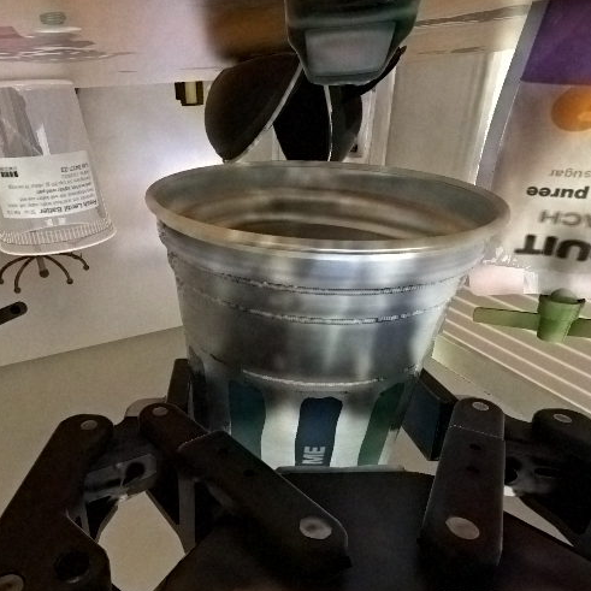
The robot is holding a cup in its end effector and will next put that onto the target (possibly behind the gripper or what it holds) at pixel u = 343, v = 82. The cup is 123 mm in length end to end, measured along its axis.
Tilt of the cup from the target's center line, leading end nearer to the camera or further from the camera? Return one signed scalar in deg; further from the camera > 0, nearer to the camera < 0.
-1
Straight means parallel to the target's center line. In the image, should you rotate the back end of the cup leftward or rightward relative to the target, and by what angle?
Rightward, 4°
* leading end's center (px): (316, 186)
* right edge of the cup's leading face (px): (502, 196)
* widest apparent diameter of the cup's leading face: 368 px
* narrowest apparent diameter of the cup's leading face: 81 px
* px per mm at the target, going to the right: 4.1
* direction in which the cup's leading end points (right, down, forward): [0.00, -0.86, -0.51]
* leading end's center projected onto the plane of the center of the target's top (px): (321, 84)
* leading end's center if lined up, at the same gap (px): (336, 186)
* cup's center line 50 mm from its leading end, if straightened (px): (309, 340)
